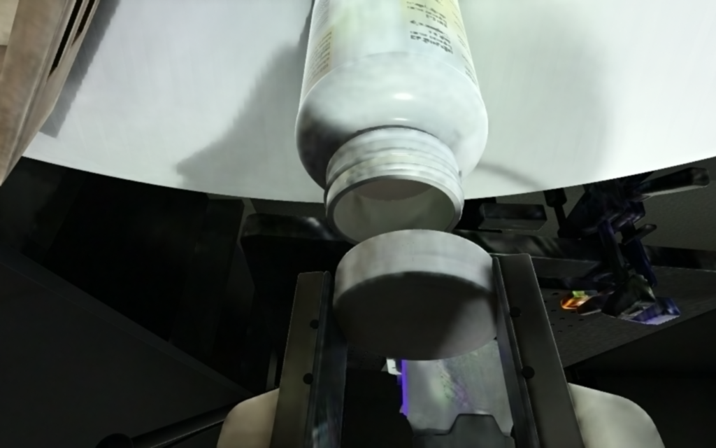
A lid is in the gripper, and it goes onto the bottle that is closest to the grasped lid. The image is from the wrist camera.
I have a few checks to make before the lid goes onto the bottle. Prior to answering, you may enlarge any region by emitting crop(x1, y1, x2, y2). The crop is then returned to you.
crop(270, 130, 550, 410)
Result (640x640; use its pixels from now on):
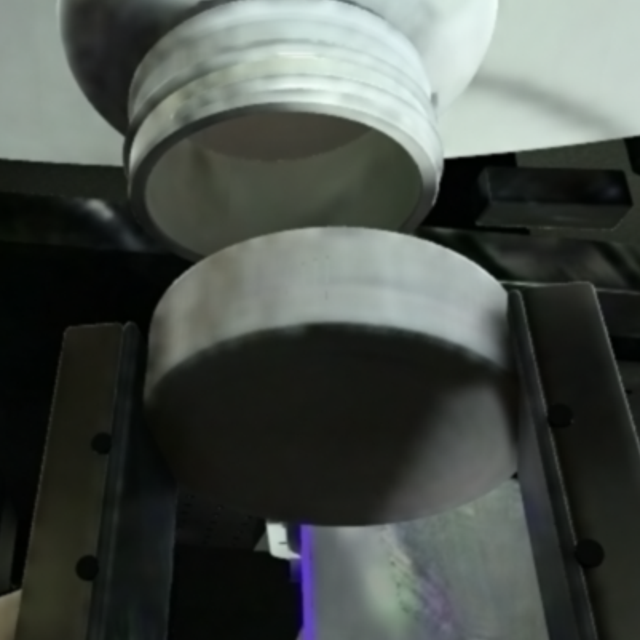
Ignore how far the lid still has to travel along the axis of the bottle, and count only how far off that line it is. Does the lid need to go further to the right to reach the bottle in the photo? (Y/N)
N
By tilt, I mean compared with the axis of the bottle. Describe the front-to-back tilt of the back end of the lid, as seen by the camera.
Leaning toward the camera
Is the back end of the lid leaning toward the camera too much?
Yes
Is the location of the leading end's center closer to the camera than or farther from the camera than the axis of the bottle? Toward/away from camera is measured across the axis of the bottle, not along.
farther
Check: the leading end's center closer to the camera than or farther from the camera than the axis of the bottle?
farther
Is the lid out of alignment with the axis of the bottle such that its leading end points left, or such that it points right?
right
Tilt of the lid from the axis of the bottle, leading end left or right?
right
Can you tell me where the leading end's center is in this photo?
x=330, y=350
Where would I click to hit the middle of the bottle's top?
x=281, y=201
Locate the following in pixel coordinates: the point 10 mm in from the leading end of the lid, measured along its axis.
x=333, y=431
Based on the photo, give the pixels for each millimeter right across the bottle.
8.8
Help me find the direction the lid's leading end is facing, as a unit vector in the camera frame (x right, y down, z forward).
[0.07, -0.72, 0.69]
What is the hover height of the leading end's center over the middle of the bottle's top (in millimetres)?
16 mm
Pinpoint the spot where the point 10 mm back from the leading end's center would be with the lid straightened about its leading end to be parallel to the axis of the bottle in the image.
x=337, y=439
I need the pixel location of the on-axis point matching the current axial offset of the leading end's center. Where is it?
x=287, y=325
